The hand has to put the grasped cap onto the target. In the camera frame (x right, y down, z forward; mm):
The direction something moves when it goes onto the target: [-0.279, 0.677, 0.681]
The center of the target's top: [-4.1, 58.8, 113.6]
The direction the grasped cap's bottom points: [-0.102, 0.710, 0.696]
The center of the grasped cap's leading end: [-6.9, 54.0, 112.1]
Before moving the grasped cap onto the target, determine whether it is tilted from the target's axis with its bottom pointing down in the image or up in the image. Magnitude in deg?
Down, 1 degree

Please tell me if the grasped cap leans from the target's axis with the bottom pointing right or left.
Right

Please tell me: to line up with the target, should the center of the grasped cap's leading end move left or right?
Right

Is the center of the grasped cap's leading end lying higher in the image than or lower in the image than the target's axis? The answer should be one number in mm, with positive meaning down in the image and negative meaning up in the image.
-2.3
